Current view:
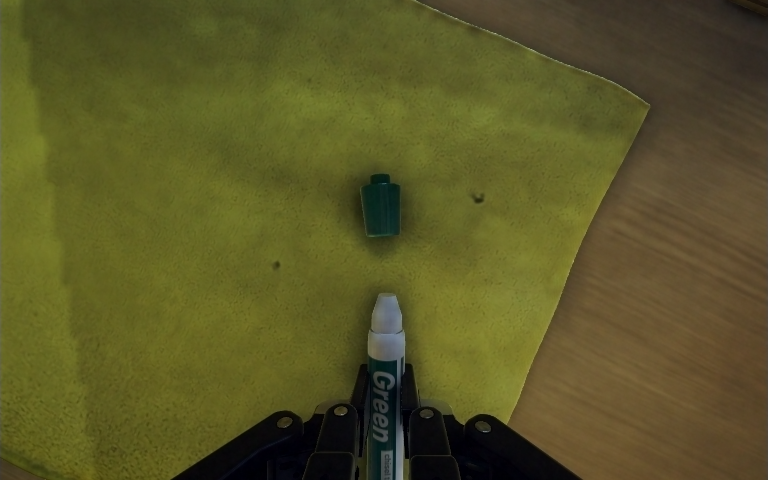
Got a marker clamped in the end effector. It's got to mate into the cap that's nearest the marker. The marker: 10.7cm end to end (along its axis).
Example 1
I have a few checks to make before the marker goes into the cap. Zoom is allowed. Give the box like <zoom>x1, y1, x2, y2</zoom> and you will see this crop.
<zoom>290, 190, 500, 400</zoom>
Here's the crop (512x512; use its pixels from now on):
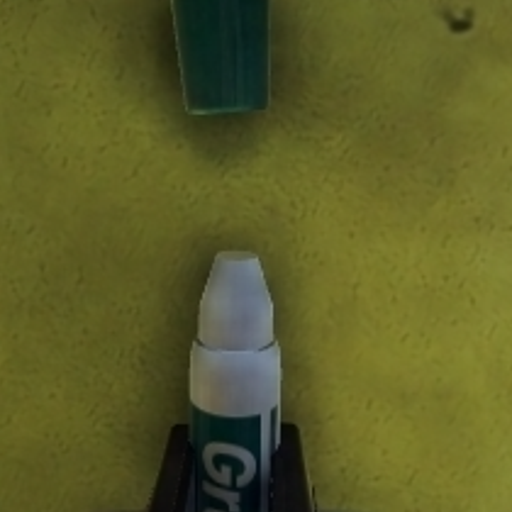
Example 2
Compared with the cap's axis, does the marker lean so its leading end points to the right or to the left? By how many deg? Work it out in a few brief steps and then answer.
Leading end at (236, 255)
30 mm back along its center line: (234, 406)
If it were straight, that would be at (246, 406)
The difference has a component of 11.1 px to the left
At about 5.09 px/mm, that's 11.1 / 5.09 = 2.2 mm
Its back end leans asin(2.2 / 30) = 4° that way, so its leading end points to the right
Answer: 4° right
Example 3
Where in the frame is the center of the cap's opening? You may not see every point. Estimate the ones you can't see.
(227, 111)
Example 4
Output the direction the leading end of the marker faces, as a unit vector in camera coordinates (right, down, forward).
[0.01, -1.00, -0.05]
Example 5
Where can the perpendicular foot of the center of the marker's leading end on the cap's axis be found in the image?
(236, 255)
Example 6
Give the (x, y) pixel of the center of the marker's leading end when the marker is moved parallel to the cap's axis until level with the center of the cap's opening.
(227, 111)
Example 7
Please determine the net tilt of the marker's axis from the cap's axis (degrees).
4
